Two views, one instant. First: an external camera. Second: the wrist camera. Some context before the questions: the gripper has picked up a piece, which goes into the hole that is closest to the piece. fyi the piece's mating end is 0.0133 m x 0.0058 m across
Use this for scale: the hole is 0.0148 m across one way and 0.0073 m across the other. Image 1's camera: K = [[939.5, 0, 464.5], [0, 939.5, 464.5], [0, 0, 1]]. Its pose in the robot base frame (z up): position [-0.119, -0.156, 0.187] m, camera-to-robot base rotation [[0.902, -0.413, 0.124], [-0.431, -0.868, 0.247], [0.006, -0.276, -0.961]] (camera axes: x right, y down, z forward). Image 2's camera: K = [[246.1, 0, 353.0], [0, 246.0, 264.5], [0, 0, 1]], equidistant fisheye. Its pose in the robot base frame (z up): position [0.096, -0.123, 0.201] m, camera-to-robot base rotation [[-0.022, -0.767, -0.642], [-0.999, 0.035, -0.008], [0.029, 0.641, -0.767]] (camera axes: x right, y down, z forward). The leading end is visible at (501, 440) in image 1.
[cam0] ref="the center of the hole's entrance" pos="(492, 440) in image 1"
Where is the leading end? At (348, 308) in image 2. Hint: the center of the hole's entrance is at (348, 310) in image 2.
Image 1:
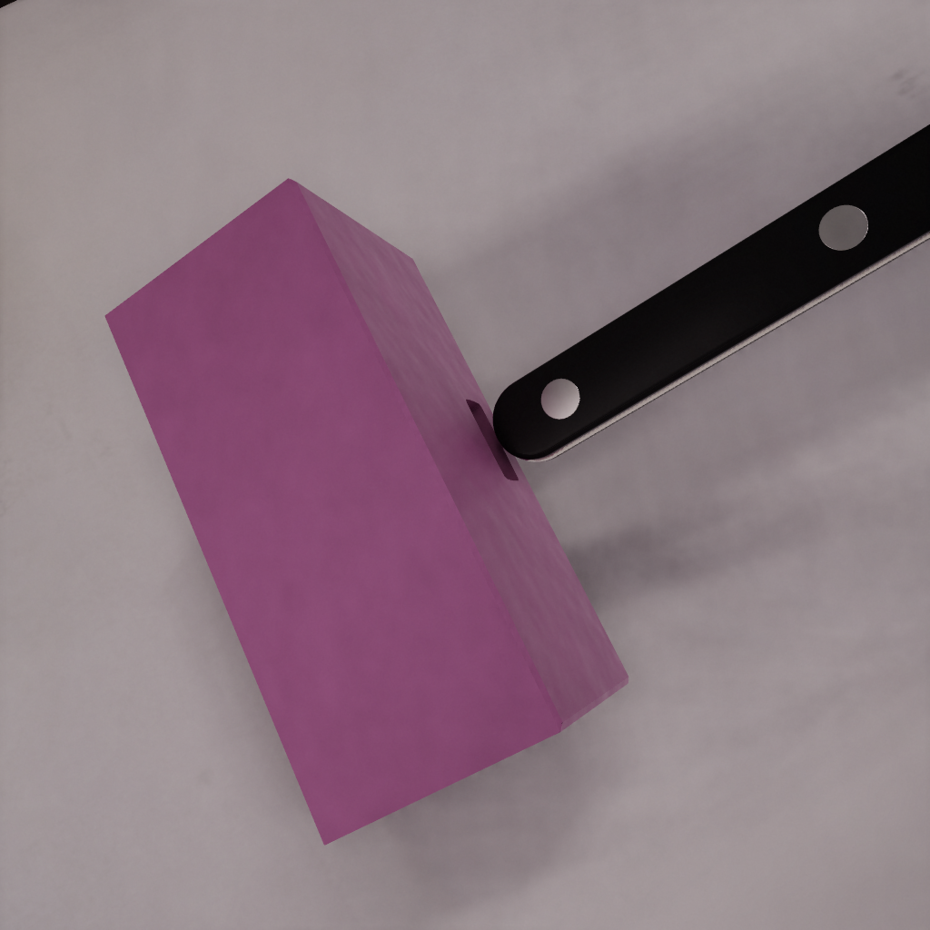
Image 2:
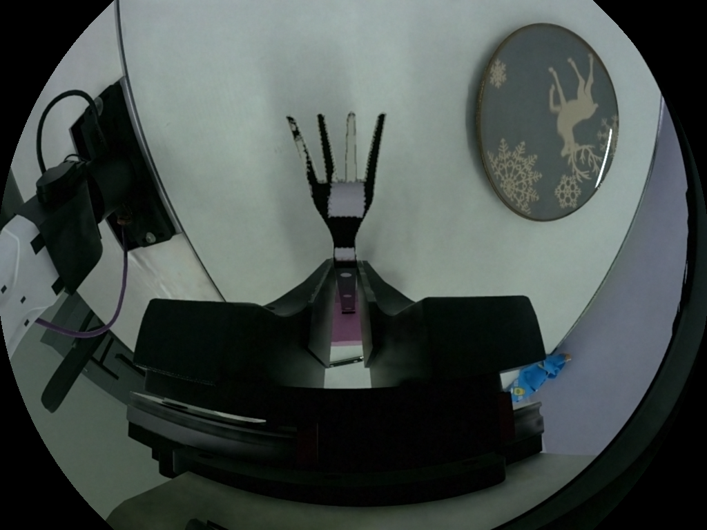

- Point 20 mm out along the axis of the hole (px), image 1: (600, 375)
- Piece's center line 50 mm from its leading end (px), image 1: (787, 268)
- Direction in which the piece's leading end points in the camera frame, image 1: [-0.81, 0.48, 0.34]
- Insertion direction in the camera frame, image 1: [-0.82, 0.49, 0.28]
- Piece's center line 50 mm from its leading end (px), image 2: (347, 295)
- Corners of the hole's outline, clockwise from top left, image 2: (340, 307), (355, 306), (355, 313), (340, 314)
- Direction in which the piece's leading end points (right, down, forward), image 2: [-0.01, 0.38, 0.92]
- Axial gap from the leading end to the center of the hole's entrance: 0.8 mm
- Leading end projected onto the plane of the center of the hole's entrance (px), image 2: (348, 308)
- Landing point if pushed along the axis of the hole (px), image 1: (496, 443)

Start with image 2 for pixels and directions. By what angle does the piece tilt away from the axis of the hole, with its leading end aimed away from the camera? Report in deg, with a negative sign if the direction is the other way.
3

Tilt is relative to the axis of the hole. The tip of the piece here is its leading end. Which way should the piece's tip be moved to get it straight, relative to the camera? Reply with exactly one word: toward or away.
toward

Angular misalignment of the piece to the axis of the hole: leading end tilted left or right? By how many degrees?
Left, 1°

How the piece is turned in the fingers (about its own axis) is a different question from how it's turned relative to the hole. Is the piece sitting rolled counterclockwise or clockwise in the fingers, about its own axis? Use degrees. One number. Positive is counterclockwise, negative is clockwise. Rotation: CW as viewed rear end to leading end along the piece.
0

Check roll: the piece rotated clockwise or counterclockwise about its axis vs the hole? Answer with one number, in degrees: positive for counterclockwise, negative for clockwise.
-2

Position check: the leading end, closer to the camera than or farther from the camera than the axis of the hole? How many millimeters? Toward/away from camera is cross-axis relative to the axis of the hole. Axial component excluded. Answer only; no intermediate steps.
Farther, 1.7 mm

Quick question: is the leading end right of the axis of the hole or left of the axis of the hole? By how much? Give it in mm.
Right, 0.5 mm
